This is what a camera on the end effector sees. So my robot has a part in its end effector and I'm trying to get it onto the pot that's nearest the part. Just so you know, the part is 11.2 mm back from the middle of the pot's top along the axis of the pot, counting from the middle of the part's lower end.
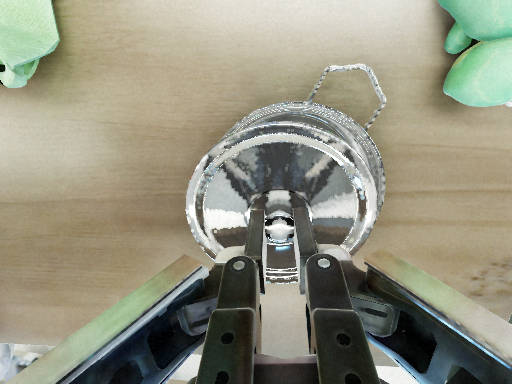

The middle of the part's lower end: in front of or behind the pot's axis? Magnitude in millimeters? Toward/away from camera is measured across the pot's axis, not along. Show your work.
Leading end at [279, 214], pot at [292, 195]
Gap along the axis ≈ 11.2 mm
Pushed straight on, it lands at [278, 206]
Its miss has a component of 9.6 px away from the viewer
Scale that way ≈ 1.62 px/mm
Offset = 9.6 / 1.62 = 5.9 mm
Final answer: Behind, 5.9 mm
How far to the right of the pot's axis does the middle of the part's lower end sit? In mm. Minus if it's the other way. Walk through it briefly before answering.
Leading end at [279, 214], pot at [292, 195]
Gap along the axis ≈ 11.2 mm
Pushed straight on, it lands at [278, 206]
Its miss has a component of 14.3 px to the left
Scale that way ≈ 1.77 px/mm
Offset = 14.3 / 1.77 = 8.1 mm
Final answer: -8.1
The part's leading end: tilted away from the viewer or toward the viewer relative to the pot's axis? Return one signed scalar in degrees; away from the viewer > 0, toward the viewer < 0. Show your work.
If it were straight, the part would be seen about 26° from end-on
It's seen about 34° from end-on
Its back end leans 34 - 26 = 8° away from the viewer, so its leading end points toward the viewer
Final answer: -8
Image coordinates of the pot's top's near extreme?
[286, 101]
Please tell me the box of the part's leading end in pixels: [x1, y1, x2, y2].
[186, 120, 376, 280]
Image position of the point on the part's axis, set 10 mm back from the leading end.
[279, 225]
